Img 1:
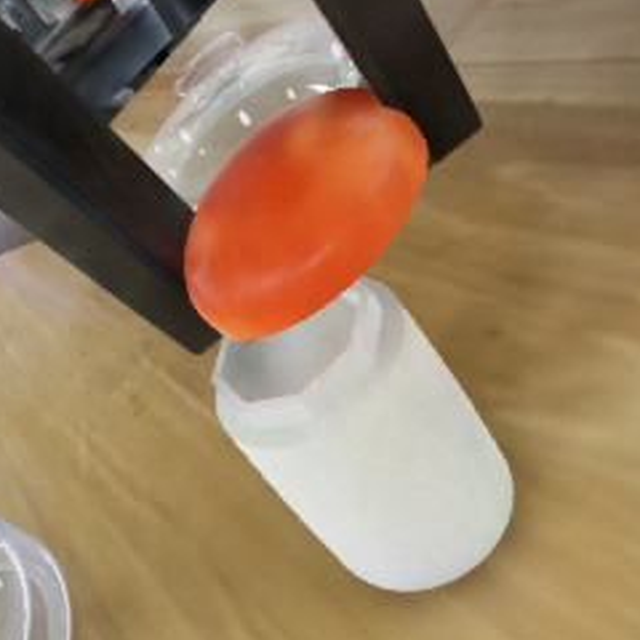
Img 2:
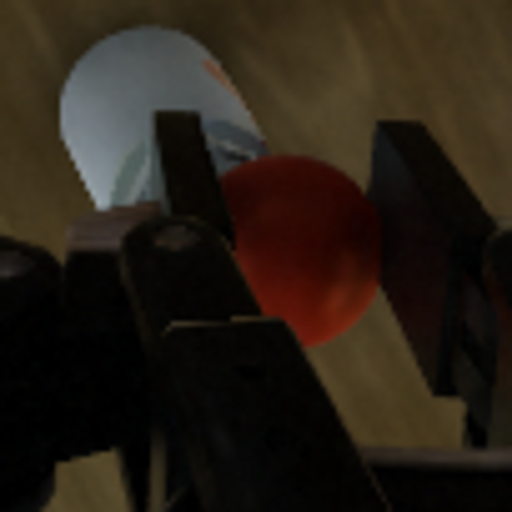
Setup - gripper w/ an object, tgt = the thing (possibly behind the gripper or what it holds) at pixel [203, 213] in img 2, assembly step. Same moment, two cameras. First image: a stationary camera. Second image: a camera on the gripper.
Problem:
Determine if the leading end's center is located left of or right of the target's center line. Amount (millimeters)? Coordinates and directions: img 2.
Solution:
Right, 9 mm

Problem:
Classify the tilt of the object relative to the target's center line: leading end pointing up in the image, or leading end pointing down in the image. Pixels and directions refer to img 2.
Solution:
Down

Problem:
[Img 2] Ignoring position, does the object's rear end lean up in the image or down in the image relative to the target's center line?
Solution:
Up

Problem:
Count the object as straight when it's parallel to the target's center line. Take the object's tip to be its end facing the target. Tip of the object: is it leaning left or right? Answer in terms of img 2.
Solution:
Right.

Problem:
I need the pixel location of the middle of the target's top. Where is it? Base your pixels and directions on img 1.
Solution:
[286, 337]

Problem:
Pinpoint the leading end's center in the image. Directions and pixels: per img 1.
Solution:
[307, 232]

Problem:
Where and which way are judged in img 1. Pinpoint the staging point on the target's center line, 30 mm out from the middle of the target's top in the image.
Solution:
[133, 140]

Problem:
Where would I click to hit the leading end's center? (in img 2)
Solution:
[282, 246]

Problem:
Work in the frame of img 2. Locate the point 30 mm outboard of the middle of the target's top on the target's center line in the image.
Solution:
[259, 310]

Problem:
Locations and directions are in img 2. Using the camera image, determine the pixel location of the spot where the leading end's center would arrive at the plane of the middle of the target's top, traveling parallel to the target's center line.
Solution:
[260, 213]

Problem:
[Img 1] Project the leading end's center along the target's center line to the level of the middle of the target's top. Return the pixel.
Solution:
[350, 301]
